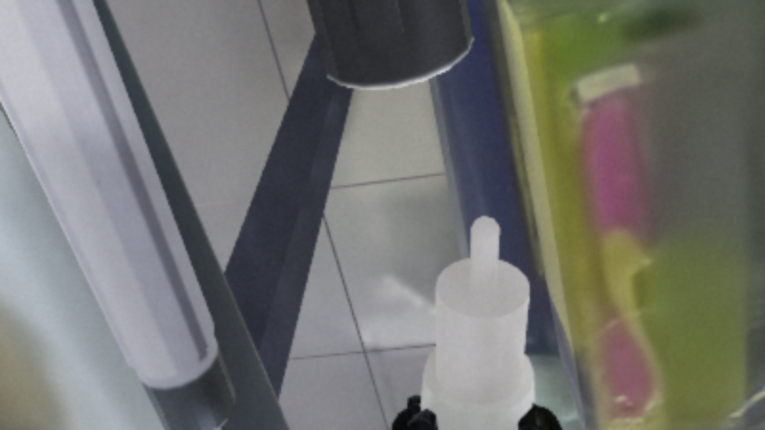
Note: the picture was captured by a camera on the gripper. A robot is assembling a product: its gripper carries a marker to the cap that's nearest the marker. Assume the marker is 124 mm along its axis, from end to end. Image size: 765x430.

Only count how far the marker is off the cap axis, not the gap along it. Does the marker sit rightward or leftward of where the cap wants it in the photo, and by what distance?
Rightward, 3.7 mm
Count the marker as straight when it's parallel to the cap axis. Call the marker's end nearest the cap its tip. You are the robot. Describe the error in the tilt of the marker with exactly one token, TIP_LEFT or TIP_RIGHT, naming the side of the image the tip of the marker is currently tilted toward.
TIP_RIGHT
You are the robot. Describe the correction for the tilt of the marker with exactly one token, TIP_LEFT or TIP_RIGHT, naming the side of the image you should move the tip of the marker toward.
TIP_LEFT
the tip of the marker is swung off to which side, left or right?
right
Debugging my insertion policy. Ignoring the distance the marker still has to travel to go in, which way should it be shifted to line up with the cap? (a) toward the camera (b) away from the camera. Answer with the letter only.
b
